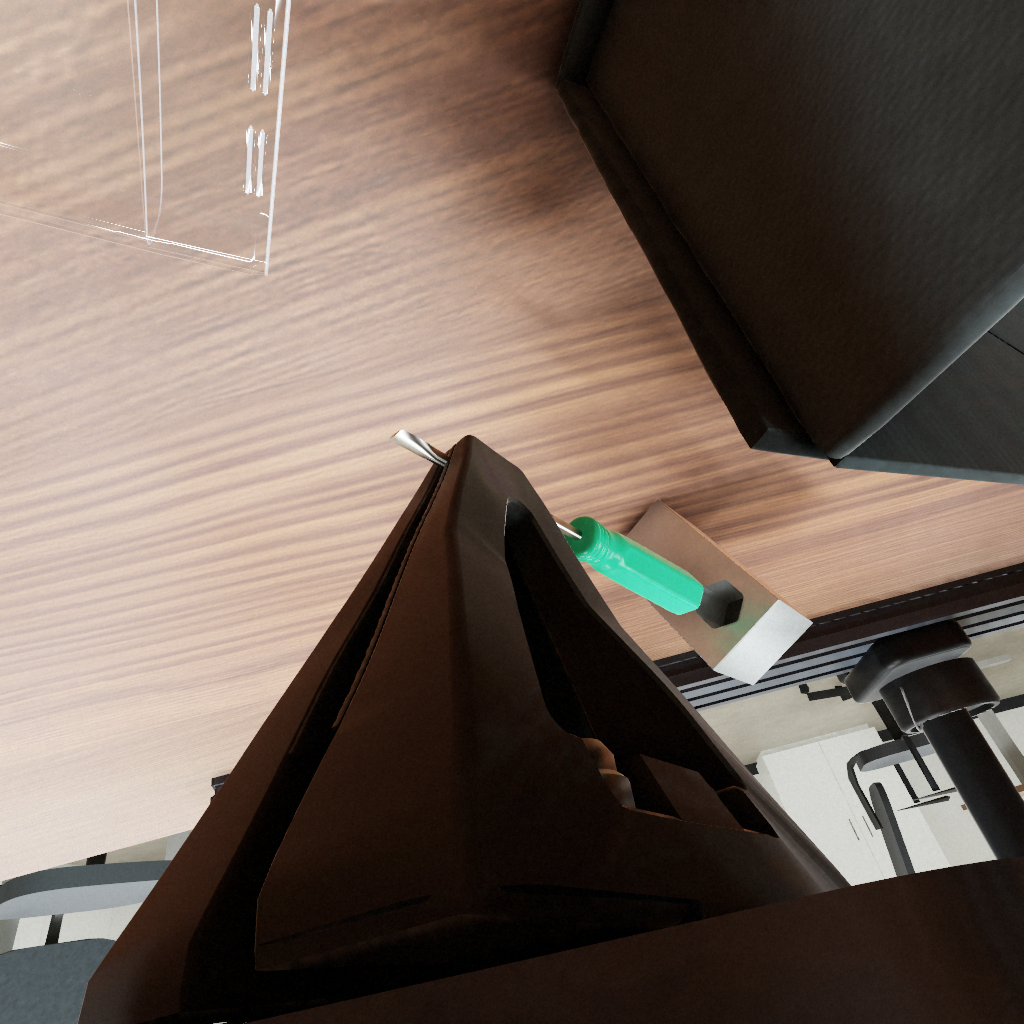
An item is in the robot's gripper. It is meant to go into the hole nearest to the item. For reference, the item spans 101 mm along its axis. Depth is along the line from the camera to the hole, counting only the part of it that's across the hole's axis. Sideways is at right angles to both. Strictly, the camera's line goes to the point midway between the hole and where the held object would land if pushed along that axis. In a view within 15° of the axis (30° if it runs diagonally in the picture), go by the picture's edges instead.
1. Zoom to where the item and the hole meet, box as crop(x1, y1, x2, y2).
crop(590, 520, 790, 720)
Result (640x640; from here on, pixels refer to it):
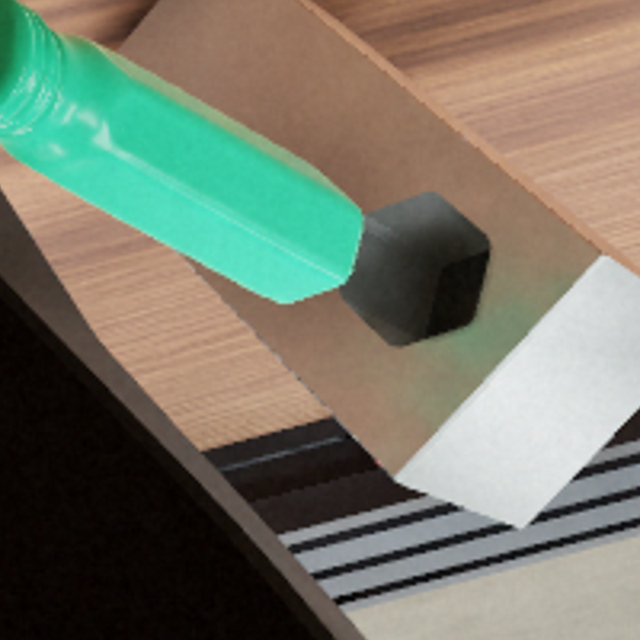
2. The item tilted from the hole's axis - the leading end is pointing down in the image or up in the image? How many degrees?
0°
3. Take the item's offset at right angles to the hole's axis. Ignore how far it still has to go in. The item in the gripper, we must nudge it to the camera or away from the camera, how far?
To the camera, 2 mm.
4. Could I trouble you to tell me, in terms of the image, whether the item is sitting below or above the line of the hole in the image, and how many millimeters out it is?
Below, 2 mm
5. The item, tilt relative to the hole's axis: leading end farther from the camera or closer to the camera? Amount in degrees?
0°
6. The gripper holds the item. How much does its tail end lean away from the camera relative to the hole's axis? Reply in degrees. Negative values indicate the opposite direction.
0
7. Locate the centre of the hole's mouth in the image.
[413, 268]
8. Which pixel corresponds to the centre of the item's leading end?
[312, 244]
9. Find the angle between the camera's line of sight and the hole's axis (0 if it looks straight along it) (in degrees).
26
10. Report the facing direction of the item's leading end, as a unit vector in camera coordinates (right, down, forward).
[0.65, 0.35, 0.68]
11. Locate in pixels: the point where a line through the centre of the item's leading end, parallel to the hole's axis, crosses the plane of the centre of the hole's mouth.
[384, 282]
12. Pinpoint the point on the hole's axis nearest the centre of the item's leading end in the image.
[342, 228]
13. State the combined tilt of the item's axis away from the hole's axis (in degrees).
1
